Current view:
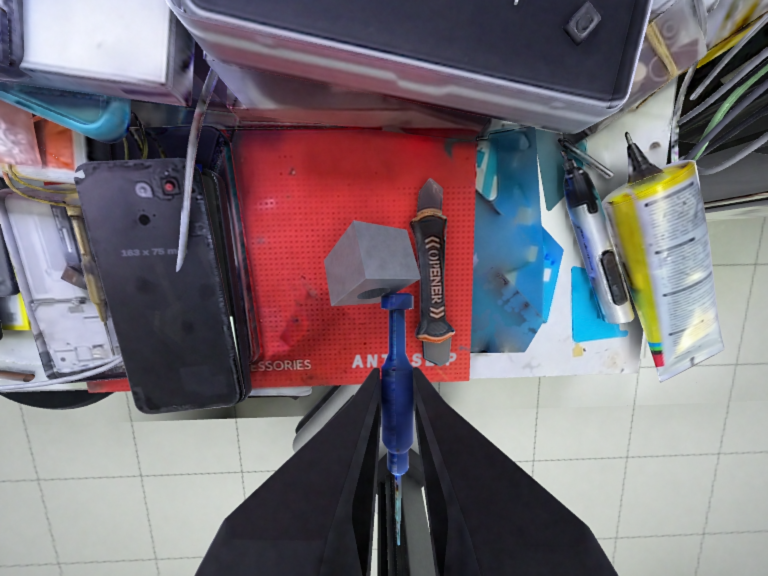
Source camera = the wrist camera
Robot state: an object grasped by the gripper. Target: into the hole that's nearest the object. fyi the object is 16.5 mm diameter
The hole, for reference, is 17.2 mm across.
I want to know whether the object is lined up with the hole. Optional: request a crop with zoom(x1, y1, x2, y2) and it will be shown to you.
zoom(330, 250, 500, 420)
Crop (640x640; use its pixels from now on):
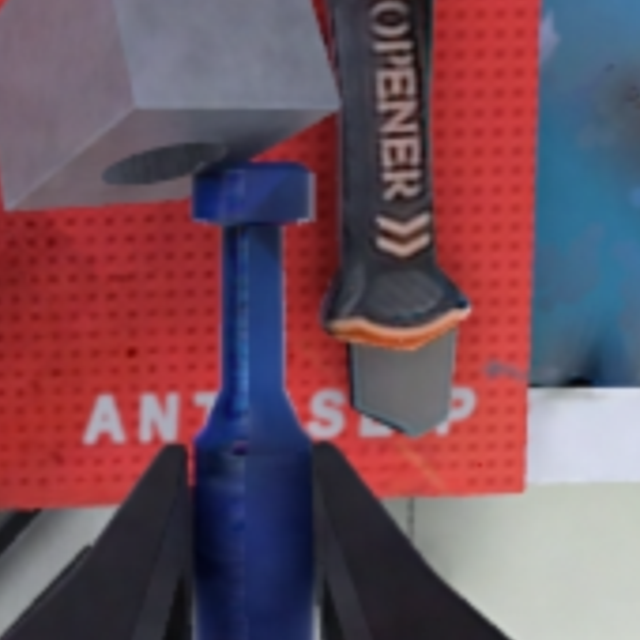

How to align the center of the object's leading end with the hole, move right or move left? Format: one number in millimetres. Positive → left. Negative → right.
12

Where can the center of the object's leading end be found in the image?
(251, 164)

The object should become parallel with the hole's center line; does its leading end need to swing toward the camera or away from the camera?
away

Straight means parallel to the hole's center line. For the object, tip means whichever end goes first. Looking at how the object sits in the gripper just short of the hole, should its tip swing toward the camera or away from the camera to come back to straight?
Its tip should swing 11° away from the camera.

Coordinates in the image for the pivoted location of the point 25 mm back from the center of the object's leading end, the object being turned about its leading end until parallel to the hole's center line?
(297, 348)

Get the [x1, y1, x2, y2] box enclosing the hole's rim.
[101, 142, 226, 185]

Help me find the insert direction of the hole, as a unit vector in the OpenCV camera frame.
[-0.22, -0.93, 0.28]

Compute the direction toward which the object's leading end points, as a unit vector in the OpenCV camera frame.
[0.00, -1.00, 0.09]

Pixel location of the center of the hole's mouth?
(164, 165)

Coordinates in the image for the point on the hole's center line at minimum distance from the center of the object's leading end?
(168, 180)

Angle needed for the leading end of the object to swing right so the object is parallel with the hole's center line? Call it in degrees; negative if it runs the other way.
-13

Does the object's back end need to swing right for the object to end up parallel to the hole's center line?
yes

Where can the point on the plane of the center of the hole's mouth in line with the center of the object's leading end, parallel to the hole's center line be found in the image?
(247, 148)

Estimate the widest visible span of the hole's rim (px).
128

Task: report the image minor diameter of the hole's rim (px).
34

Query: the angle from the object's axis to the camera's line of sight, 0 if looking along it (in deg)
86
